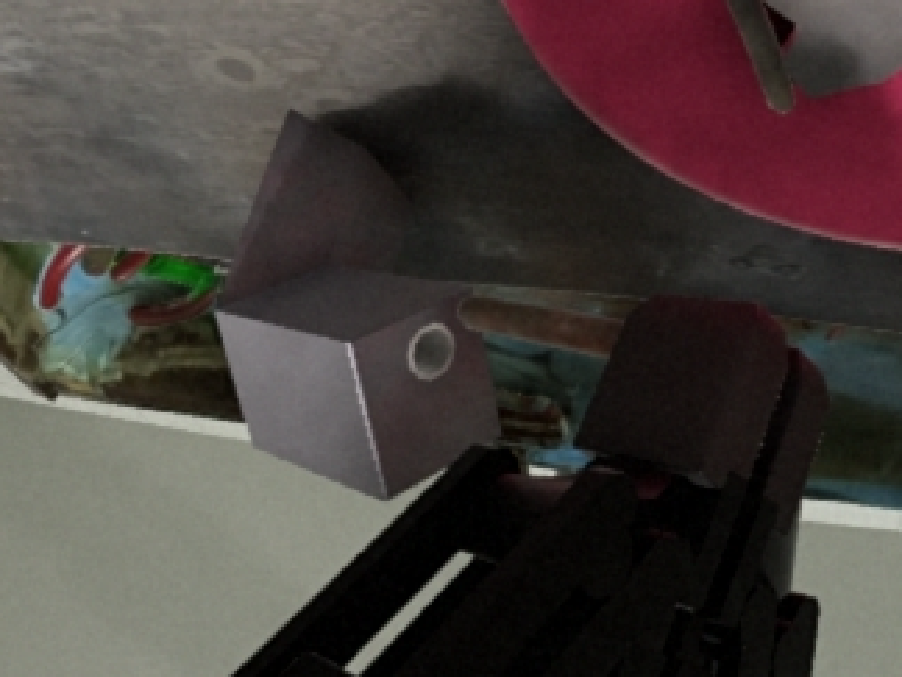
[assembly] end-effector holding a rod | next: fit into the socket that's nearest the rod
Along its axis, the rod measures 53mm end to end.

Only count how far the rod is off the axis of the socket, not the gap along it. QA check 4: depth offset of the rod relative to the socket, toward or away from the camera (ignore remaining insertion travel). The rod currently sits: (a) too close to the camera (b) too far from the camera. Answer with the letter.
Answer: b

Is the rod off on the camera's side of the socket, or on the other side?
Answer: the other side
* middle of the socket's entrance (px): (431, 351)
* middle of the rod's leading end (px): (463, 309)
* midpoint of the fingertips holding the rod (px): (751, 304)
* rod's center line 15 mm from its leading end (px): (537, 322)
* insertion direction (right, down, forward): [-0.70, -0.12, 0.70]
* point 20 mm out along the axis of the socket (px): (530, 373)
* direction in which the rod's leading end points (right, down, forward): [-0.70, -0.12, 0.70]
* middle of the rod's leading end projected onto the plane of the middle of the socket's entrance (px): (455, 308)
